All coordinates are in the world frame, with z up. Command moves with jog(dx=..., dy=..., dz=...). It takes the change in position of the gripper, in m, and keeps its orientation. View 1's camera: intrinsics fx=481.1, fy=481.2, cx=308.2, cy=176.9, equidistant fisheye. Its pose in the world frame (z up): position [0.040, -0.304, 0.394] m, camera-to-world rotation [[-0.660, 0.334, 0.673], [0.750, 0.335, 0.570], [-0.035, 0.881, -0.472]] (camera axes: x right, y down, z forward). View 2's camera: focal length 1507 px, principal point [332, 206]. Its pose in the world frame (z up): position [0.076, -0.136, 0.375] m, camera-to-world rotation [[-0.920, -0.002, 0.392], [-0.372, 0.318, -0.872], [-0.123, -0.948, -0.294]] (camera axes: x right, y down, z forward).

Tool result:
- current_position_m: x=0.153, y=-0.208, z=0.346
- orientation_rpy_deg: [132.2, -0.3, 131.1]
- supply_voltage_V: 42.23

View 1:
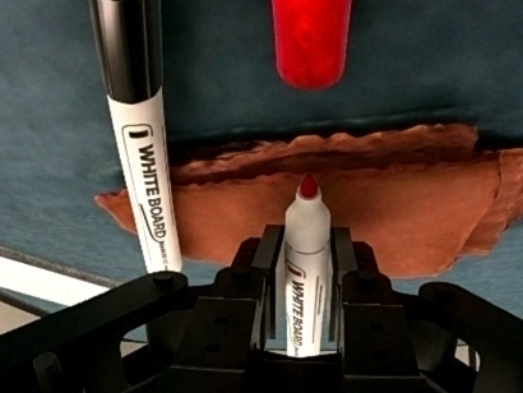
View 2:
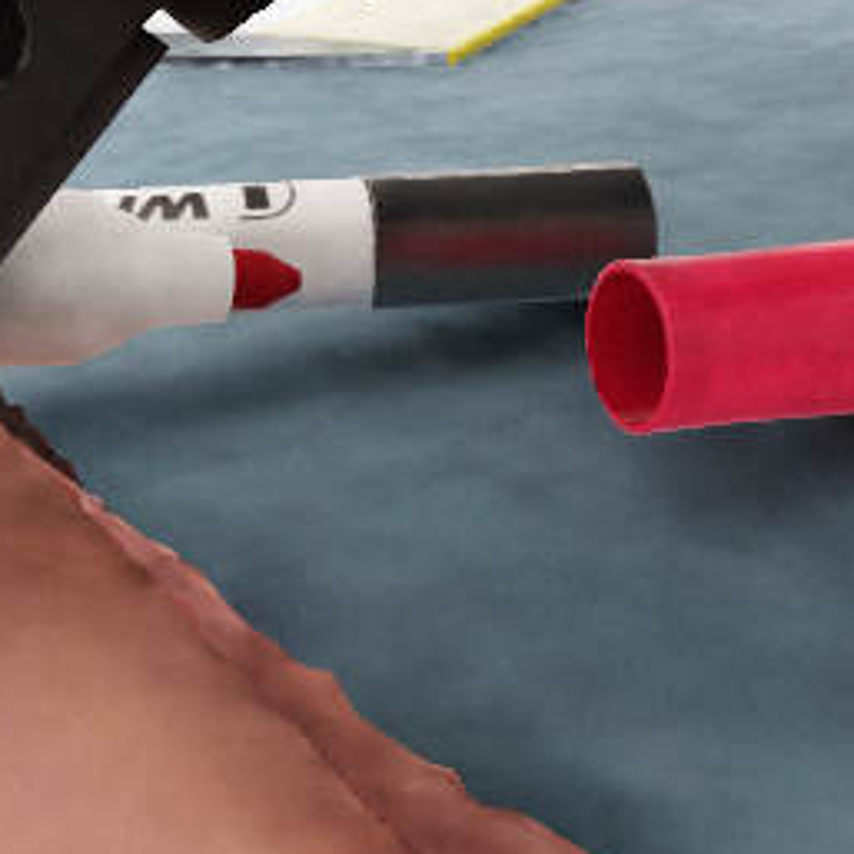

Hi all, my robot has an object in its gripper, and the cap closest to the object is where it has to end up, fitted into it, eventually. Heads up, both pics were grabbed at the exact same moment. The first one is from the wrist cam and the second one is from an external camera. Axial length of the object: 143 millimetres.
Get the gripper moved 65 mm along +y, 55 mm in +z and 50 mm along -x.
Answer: jog(dx=-0.050, dy=0.065, dz=0.055)
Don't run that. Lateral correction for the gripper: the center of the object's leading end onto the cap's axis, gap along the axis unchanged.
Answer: jog(dx=0.001, dy=0.001, dz=-0.008)
